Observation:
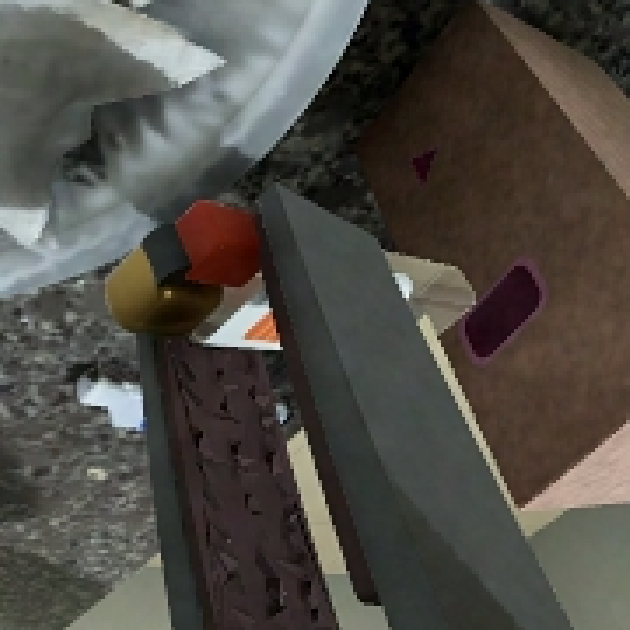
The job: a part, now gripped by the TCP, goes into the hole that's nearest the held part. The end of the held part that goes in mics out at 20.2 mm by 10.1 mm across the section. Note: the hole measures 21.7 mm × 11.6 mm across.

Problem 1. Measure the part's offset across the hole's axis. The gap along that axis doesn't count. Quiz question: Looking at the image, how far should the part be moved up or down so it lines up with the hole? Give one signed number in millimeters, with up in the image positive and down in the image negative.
+3 mm
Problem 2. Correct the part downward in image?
No
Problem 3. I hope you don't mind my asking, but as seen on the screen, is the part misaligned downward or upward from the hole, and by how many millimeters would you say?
Downward, 3 mm
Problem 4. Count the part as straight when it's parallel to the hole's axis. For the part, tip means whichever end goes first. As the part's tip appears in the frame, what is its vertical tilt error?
Tip tilted up
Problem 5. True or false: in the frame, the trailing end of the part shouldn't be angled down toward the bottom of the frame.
True
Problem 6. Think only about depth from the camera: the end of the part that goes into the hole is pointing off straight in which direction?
Away from the camera
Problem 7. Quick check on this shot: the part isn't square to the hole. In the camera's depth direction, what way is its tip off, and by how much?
Away from the camera, 18°
